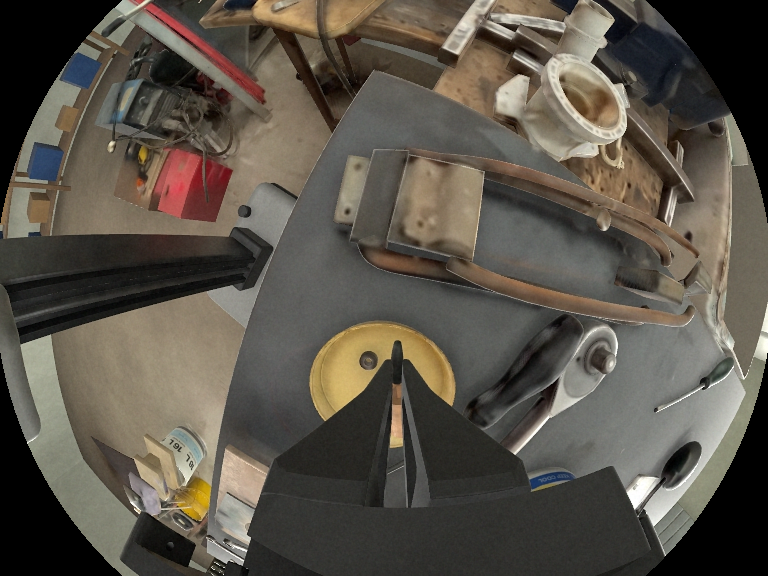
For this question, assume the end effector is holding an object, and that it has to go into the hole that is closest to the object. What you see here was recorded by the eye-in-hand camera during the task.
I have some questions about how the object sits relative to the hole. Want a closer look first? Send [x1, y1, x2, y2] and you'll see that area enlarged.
[360, 320, 470, 430]
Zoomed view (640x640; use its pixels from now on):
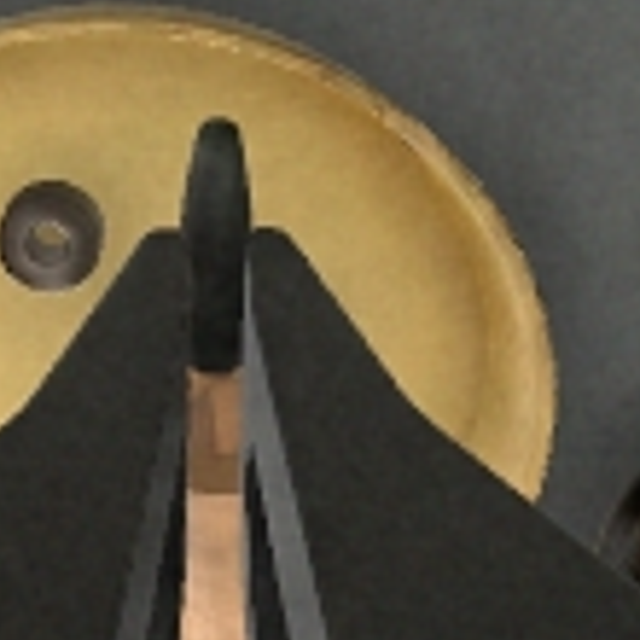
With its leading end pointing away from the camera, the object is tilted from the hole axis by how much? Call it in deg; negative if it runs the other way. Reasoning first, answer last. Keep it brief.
Leading end at (215, 355)
20 mm back along its center line: (216, 169)
If it were straight, that would be at (188, 145)
The difference has a component of 24.2 px toward the camera
At about 8.01 px/mm, that's 24.2 / 8.01 = 3.0 mm
Its rear end leans asin(3.0 / 20) = 9° that way, so its leading end points away from the camera
Final answer: +9
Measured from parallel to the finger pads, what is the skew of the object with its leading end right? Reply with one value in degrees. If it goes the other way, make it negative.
0
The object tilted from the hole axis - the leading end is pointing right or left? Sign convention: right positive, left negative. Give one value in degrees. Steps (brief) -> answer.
Leading end at (215, 355)
20 mm back along its center line: (216, 169)
If it were straight, that would be at (188, 145)
The difference has a component of 24.4 px right
At about 14.39 px/mm, that's 24.4 / 14.39 = 1.7 mm
Its rear end leans asin(1.7 / 20) = 5° that way, so its leading end points left
Final answer: -5
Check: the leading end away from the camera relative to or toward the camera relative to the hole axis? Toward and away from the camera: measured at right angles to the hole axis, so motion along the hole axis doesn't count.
Toward
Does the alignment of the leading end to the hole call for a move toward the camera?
No
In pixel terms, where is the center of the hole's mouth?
(231, 417)
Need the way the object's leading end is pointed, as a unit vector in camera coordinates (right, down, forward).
[0.03, 0.87, 0.50]
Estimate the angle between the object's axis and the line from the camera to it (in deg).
40°
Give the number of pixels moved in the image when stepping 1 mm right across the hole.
12.2
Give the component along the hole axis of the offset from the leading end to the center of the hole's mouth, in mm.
9.9 mm
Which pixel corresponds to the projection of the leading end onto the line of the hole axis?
(220, 328)
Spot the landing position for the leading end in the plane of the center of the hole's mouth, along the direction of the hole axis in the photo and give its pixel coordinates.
(226, 444)
